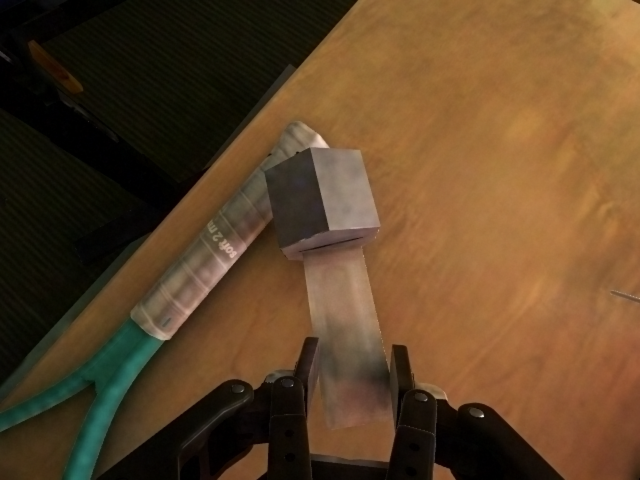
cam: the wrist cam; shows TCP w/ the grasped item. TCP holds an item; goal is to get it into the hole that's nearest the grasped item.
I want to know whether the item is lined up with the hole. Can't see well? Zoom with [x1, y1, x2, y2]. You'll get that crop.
[230, 220, 490, 480]
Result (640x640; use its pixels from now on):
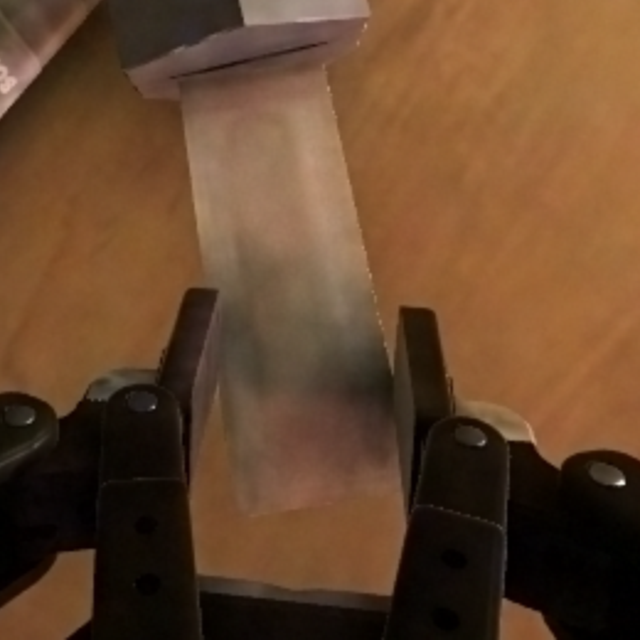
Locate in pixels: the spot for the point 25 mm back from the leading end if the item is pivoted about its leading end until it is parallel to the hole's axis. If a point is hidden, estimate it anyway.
(273, 170)
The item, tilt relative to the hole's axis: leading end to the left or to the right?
Right
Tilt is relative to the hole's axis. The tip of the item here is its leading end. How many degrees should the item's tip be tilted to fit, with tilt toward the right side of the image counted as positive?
-3°
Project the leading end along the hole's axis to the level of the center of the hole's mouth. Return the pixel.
(247, 60)
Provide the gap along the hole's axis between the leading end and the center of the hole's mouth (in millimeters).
2.5
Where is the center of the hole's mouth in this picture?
(248, 60)
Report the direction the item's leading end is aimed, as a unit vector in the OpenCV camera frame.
[-0.14, -0.87, 0.47]
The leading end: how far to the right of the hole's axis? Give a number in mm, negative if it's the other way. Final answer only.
-0.1
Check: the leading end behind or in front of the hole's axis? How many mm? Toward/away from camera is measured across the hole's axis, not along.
Unclear from this view: somewhere between 10.0 mm in front and 2.0 mm behind. A closer look or another angle would help.
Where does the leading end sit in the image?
(250, 70)
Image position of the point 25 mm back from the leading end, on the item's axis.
(266, 165)
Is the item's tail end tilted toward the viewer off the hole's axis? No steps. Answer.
Yes
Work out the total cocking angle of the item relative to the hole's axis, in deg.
15
